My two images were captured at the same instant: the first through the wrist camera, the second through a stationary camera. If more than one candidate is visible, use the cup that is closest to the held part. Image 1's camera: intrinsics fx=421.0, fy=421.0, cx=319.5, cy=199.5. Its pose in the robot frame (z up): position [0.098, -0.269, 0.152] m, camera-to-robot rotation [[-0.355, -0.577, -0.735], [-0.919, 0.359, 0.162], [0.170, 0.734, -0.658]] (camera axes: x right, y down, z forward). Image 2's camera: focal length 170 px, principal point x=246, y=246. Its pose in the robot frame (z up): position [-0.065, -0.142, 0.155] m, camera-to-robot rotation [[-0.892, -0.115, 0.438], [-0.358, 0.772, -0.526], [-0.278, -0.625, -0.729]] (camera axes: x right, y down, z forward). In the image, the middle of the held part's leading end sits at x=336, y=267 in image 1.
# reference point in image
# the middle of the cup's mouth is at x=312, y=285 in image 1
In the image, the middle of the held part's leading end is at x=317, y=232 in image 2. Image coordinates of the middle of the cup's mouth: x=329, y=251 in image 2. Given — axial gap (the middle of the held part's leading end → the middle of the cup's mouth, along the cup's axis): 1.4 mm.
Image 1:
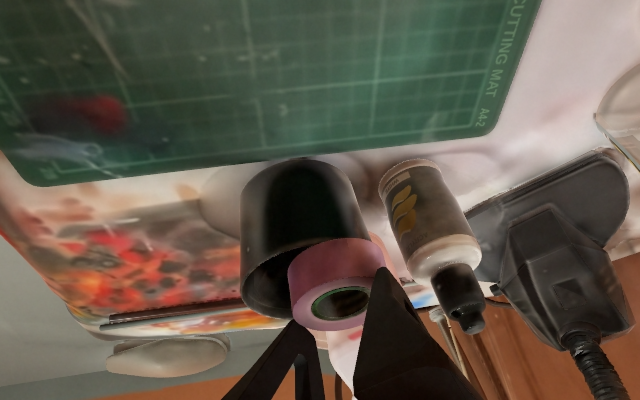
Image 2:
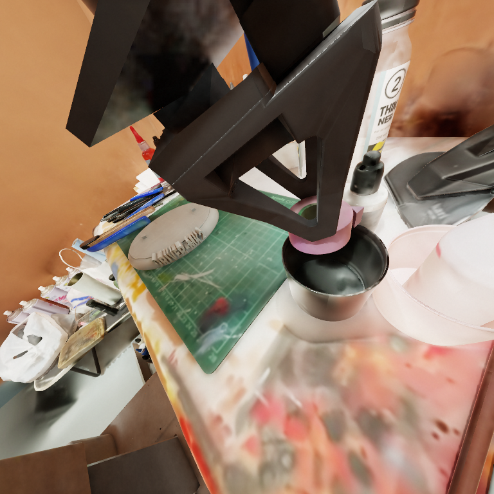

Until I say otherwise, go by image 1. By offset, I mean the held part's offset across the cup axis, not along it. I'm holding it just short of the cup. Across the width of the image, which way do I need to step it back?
To the left.
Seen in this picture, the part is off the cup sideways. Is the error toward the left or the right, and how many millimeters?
Toward the right, 12.0 mm
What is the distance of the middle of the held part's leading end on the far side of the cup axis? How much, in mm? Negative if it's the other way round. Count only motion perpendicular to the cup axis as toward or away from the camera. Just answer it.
-13.0
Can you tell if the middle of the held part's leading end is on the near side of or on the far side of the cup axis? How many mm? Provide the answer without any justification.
near side, 13.0 mm
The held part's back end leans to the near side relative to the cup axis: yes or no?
yes
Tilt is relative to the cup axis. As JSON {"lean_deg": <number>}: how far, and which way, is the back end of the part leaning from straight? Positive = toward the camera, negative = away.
{"lean_deg": 2}
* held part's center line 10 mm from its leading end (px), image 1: x=340, y=287
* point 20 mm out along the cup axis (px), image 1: x=319, y=326
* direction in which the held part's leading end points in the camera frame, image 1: [-0.17, -0.71, 0.68]
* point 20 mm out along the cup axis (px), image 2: x=332, y=230
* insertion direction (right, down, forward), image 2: [0.28, 0.63, 0.73]
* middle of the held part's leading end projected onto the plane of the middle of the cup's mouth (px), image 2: x=317, y=234
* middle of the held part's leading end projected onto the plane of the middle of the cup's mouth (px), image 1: x=335, y=265
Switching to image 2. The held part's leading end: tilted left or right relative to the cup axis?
right
